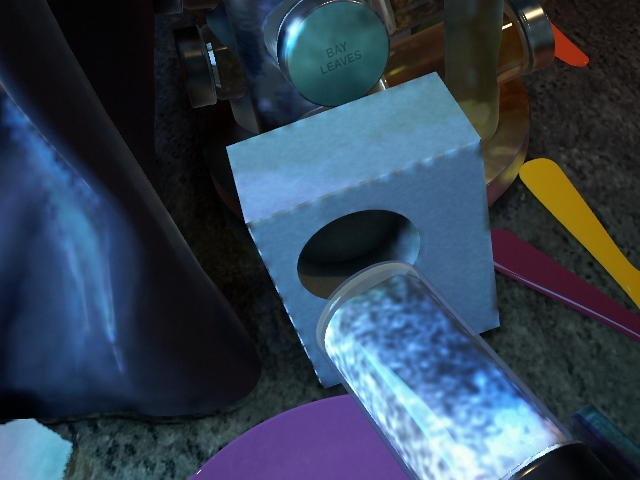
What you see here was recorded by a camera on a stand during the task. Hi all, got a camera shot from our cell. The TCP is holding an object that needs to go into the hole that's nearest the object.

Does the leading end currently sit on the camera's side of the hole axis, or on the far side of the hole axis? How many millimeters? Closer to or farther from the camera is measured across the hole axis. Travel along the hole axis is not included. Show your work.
Leading end at [366, 306], hole at [359, 257]
Gap along the axis ≈ 32.1 mm
Pushed straight in, it lands at [341, 241]
Its miss has a component of 22.2 px towards the camera
Scale that way ≈ 1.79 px/mm
Offset = 22.2 / 1.79 = 12.4 mm
Final answer: Camera's side, 12.4 mm
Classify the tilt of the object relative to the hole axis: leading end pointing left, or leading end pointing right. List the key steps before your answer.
Leading end at [366, 306]
50 mm back along its center line: [456, 418]
If it were straight, that would be at [415, 436]
The difference has a component of 45.0 px right
At about 3.45 px/mm, that's 45.0 / 3.45 = 13.0 mm
Its tail end leans asin(13.0 / 50) = 15° that way, so its leading end points left
Final answer: Left
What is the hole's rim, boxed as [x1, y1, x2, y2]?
[297, 209, 420, 301]
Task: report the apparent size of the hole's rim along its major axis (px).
128 px
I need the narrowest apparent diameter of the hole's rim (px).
84 px
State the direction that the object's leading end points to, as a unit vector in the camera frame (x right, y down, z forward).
[-0.49, -0.59, 0.64]
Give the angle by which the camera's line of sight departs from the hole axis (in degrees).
49°
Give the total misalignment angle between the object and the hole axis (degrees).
15°
